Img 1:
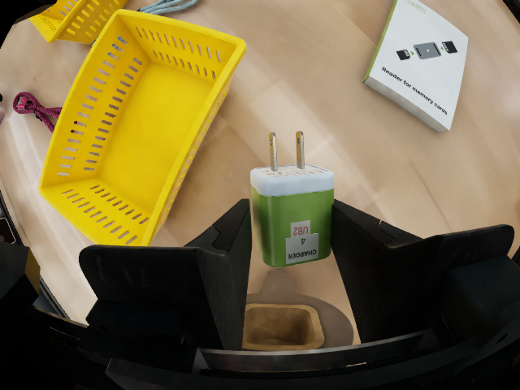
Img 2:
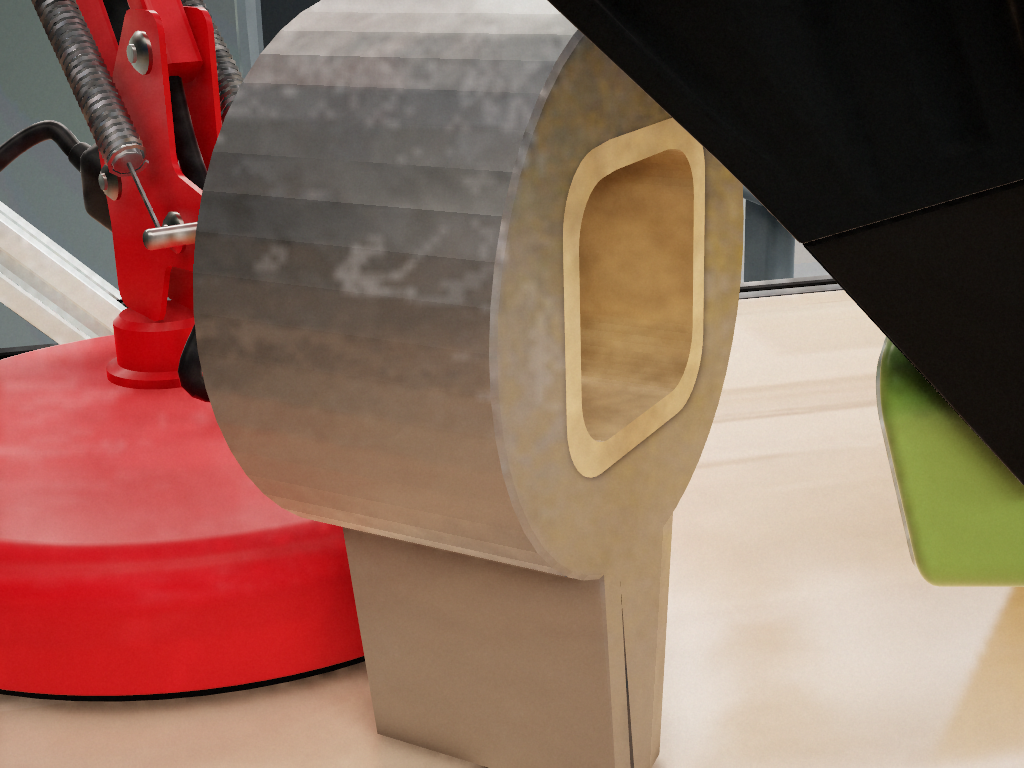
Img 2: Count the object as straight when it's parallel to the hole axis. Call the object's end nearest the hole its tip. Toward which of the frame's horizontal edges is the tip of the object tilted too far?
Toward the bottom edge
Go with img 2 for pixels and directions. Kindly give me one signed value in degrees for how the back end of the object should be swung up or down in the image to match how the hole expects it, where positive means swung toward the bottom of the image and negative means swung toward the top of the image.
+12°
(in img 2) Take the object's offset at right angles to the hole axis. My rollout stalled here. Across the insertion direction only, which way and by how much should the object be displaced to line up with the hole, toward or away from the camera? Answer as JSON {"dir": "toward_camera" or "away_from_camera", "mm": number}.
{"dir": "away_from_camera", "mm": 2}
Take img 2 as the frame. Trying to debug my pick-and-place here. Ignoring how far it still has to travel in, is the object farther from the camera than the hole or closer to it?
Closer
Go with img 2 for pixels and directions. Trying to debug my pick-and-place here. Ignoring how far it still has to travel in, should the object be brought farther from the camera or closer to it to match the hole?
Farther
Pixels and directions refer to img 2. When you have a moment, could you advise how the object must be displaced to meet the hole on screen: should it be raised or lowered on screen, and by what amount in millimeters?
Raised, 11 mm
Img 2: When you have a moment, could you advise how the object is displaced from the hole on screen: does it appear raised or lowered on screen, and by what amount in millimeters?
Lowered, 11 mm
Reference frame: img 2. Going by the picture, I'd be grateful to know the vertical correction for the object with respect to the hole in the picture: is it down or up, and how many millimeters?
Up, 11 mm
